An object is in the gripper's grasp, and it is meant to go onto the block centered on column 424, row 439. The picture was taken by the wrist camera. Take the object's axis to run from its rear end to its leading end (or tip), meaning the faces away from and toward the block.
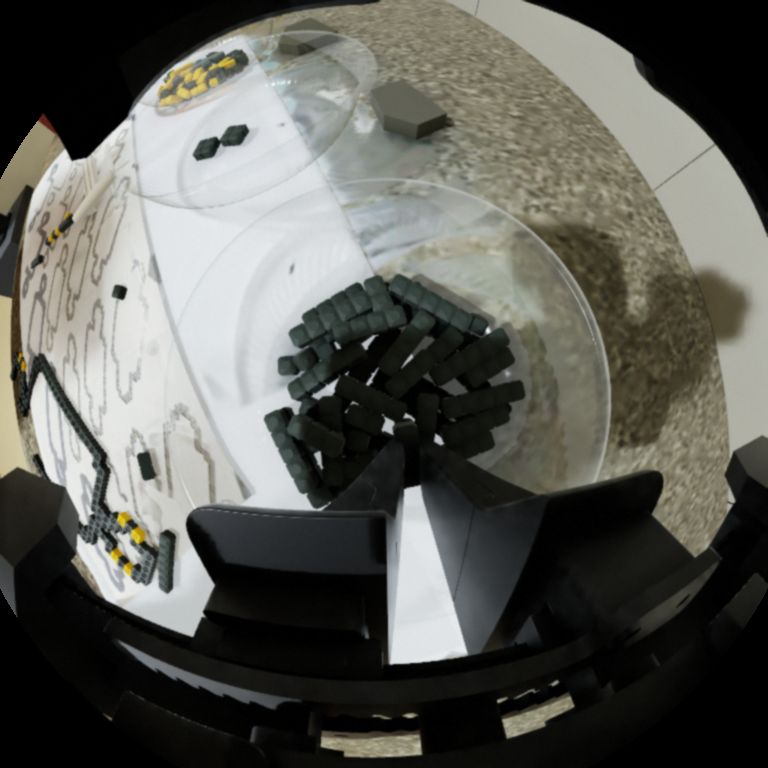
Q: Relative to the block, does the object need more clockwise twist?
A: Yes.

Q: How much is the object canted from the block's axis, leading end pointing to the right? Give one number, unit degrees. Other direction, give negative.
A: -2

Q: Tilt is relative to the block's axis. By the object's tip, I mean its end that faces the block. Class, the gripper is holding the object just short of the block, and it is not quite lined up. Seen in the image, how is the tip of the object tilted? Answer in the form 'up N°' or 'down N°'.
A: up 6°

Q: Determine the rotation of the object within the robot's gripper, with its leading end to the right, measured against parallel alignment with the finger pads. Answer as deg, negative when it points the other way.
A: 0

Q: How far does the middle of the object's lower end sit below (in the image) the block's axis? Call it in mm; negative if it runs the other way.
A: +2.4

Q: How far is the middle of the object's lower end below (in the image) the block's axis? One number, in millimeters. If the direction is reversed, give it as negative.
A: +2.4

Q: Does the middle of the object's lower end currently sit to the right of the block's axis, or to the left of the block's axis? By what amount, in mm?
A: left, 7.3 mm

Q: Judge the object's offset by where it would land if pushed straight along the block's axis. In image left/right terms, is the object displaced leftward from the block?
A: Yes
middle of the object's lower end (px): (408, 451)
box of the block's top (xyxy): [408, 392, 440, 484]
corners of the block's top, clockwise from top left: (419, 392), (440, 394), (428, 484), (408, 483)
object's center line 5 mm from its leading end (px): (409, 455)
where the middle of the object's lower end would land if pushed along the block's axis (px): (406, 446)
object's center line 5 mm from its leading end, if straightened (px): (409, 454)
